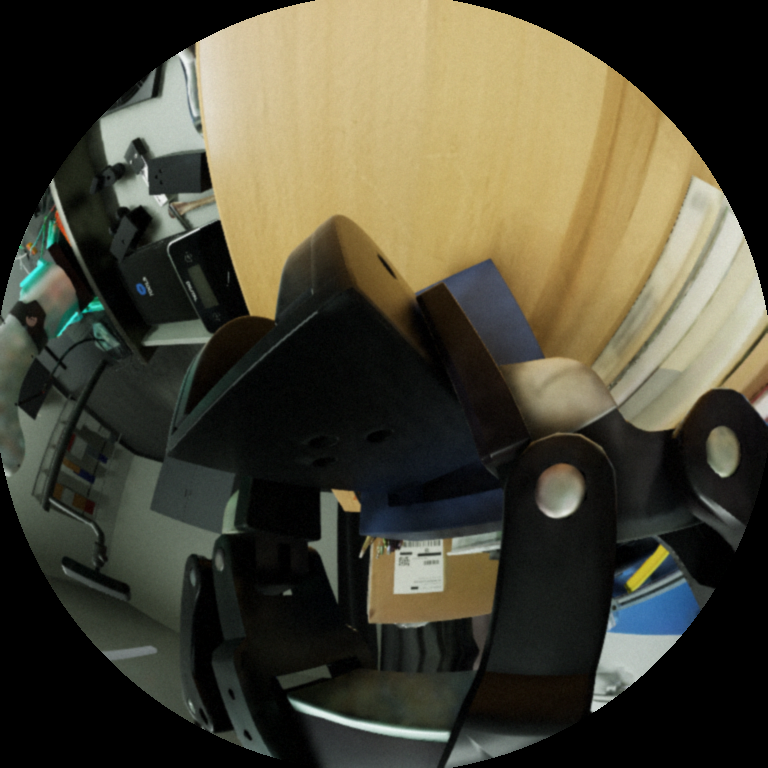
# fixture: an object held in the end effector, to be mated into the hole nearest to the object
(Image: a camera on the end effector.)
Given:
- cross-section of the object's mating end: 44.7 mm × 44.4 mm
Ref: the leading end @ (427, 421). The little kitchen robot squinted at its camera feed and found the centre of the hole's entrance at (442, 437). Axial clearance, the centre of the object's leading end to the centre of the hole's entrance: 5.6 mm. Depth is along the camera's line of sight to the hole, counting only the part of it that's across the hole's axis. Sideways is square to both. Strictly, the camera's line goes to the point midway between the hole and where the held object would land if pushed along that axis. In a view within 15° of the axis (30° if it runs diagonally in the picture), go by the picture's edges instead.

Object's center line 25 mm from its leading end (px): (396, 400)
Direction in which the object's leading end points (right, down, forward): [0.53, 0.38, 0.76]
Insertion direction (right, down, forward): [0.56, 0.51, 0.65]
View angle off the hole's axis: 32°
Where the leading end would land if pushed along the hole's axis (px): (433, 427)
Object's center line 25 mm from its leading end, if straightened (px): (393, 390)
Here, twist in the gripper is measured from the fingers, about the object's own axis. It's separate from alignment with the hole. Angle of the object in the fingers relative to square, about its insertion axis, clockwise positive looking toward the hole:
-3°
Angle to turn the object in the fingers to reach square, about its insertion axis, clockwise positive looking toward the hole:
+3°
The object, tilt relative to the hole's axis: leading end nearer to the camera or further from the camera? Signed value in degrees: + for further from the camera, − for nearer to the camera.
9
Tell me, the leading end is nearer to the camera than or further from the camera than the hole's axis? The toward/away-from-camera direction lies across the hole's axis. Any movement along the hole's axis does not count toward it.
Further
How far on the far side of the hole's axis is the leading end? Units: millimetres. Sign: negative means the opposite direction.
6
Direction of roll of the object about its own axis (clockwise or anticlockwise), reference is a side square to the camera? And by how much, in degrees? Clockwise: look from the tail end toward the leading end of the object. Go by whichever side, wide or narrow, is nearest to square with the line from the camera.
Clockwise, 33°
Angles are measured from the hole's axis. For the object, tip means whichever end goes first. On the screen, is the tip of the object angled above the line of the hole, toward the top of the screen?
Yes
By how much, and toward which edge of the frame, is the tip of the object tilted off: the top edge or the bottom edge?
4° toward the top edge
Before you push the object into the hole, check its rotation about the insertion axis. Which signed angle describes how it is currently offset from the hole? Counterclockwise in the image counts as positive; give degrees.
+11°
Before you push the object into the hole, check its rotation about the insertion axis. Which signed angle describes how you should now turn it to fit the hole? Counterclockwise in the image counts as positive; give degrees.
-11°
